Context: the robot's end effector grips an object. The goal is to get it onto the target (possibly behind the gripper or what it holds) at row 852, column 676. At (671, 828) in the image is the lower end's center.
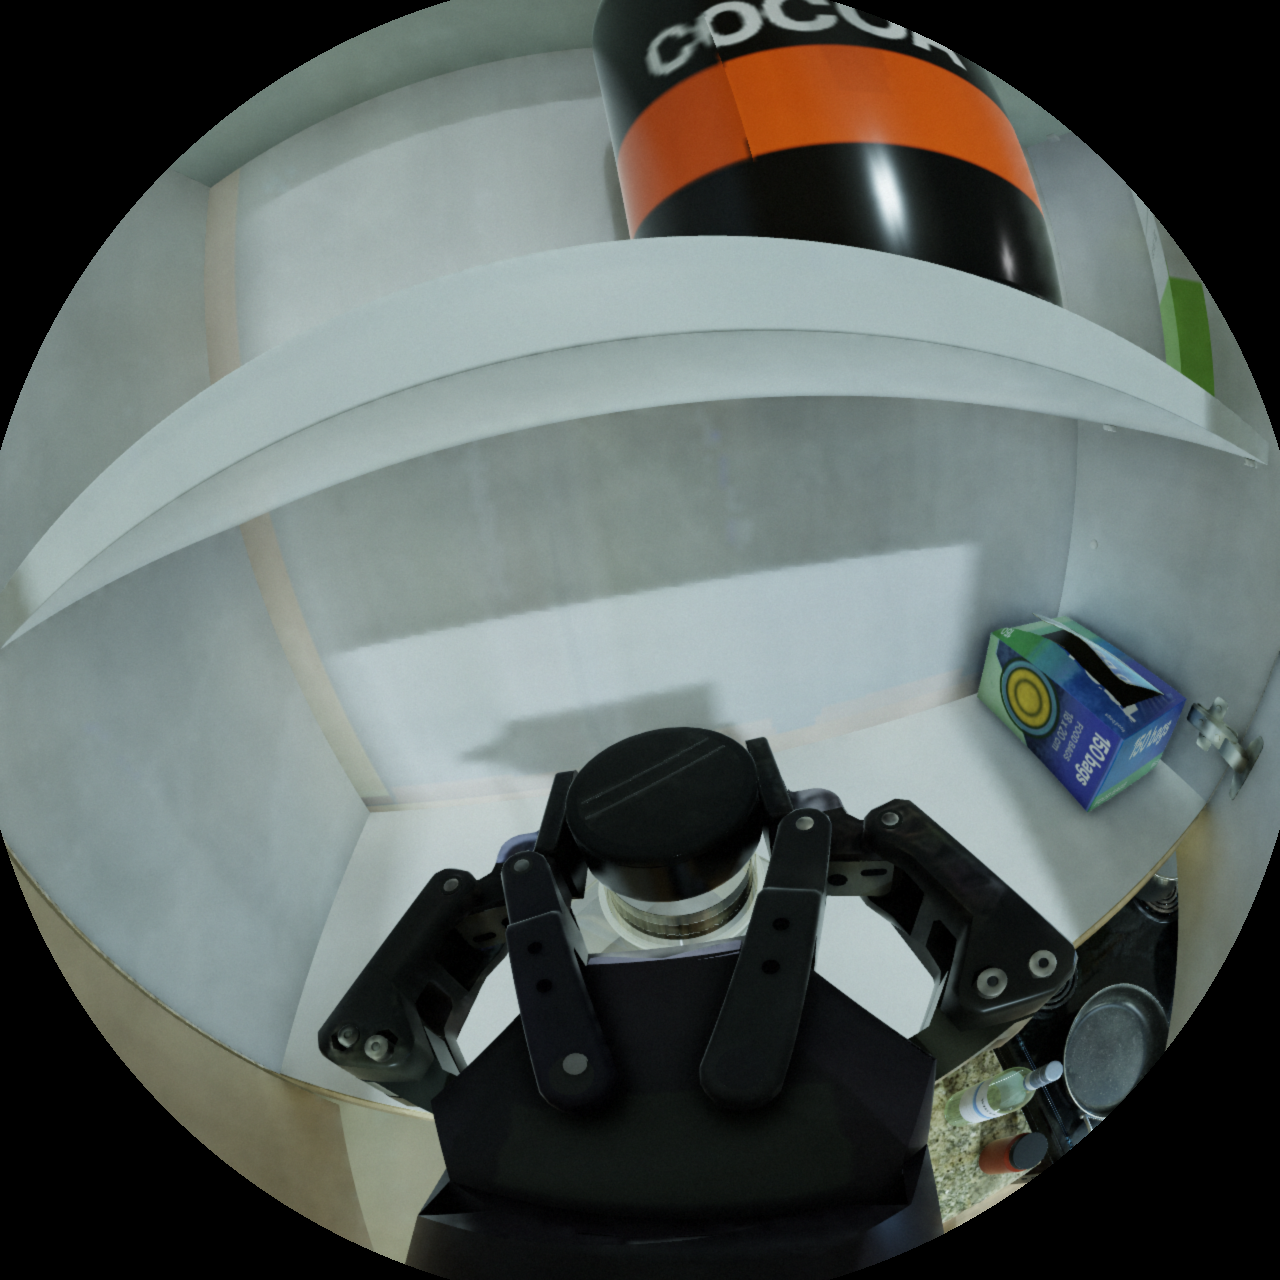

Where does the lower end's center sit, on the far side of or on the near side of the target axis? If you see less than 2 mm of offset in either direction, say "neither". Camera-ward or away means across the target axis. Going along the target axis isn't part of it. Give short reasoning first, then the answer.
Lower end at (671, 828), target at (676, 852)
Gap along the axis ≈ 9.2 mm
Pushed straight on, it lands at (674, 846)
Its miss has a component of 6.1 px to the far side
Scale that way ≈ 2.46 px/mm
Offset = 6.1 / 2.46 = 2.5 mm
=> far side

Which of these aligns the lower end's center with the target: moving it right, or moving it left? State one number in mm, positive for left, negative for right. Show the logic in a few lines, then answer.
Lower end at (671, 828), target at (676, 852)
Gap along the axis ≈ 9.2 mm
Pushed straight on, it lands at (674, 846)
Its miss has a component of 1.2 px left
Scale that way ≈ 3.22 px/mm
Offset = 1.2 / 3.22 = 0.4 mm
=> -0.4

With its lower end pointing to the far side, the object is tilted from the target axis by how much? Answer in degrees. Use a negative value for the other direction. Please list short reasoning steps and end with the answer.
If it were straight, the object would be seen about 40° from end-on
It's seen about 44° from end-on
Its top leans 44 - 40 = 4° to the far side, so its lower end points to the near side
=> -4

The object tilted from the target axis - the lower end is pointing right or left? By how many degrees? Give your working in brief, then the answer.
Lower end at (671, 828)
10 mm back along its center line: (665, 806)
If it were straight, that would be at (667, 806)
The difference has a component of 2.6 px left
At about 3.5 px/mm, that's 2.6 / 3.5 = 0.7 mm
Its top leans asin(0.7 / 10) = 4° that way, so its lower end points right
=> right, 4 deg

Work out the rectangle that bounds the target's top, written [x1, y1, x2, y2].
[599, 797, 755, 920]

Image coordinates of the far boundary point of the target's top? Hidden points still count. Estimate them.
(667, 798)

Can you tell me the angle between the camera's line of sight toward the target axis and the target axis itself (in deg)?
37 deg

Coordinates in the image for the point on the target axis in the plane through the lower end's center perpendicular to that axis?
(673, 834)
